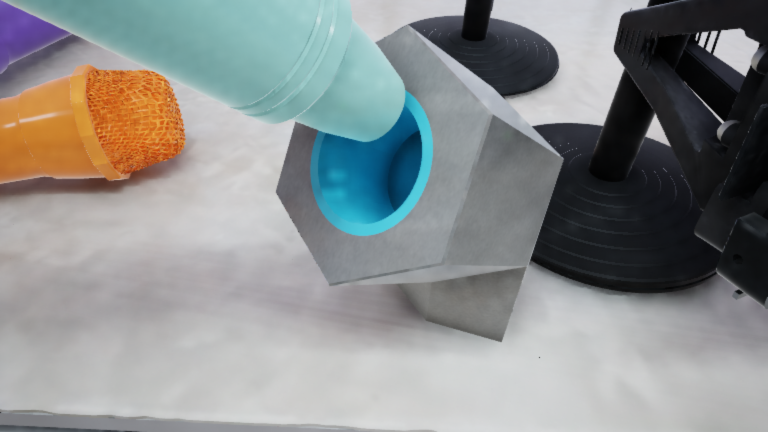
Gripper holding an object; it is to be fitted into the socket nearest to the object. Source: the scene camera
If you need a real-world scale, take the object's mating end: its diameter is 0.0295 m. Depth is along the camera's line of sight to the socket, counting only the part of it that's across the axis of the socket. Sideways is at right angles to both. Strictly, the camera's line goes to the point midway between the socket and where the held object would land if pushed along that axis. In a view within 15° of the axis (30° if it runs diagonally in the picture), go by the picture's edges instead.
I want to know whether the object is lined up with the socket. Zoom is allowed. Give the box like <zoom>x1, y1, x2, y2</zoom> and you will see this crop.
<zoom>170, 0, 560, 390</zoom>
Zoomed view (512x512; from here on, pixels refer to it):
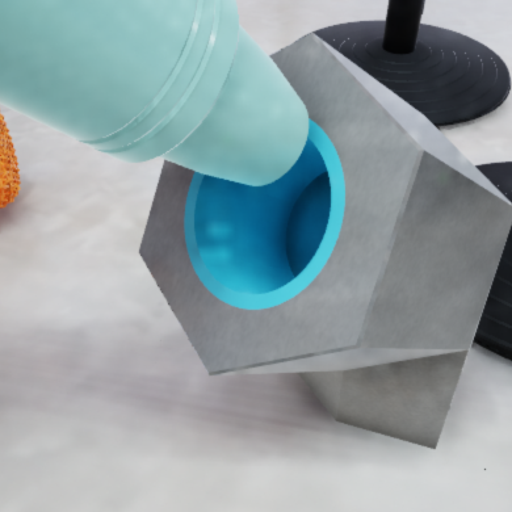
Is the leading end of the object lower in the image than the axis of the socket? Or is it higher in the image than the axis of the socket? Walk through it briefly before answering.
Leading end at (273, 142), socket at (257, 208)
Gap along the axis ≈ 3.0 mm
Pushed straight in, it lands at (283, 147)
Its miss has a component of 66.7 px up in the image
Scale that way ≈ 5.57 px/mm
Offset = 66.7 / 5.57 = 12.0 mm
So: higher
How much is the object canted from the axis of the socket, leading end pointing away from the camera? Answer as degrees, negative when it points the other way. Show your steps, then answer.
If it were straight, the object would be seen about 40° from end-on
It's seen about 46° from end-on
Its back end leans 46 - 40 = 6° away from the camera, so its leading end points towards the camera
So: -6
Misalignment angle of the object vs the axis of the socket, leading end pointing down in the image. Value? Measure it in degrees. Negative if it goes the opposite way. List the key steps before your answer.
Leading end at (273, 142)
30 mm back along its center line: (143, 55)
If it were straight, that would be at (144, 84)
The difference has a component of 28.6 px up in the image
At about 7.36 px/mm, that's 28.6 / 7.36 = 3.9 mm
Its back end leans asin(3.9 / 30) = 7° that way, so its leading end points down in the image
So: +7
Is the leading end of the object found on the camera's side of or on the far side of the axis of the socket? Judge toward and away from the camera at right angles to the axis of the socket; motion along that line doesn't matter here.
camera's side
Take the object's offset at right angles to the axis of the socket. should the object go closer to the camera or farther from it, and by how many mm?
farther from the camera, 0.8 mm
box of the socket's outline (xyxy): [194, 123, 331, 294]
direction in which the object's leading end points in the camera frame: [0.60, 0.24, 0.77]
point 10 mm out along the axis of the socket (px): (221, 197)
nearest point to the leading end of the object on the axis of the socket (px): (247, 205)
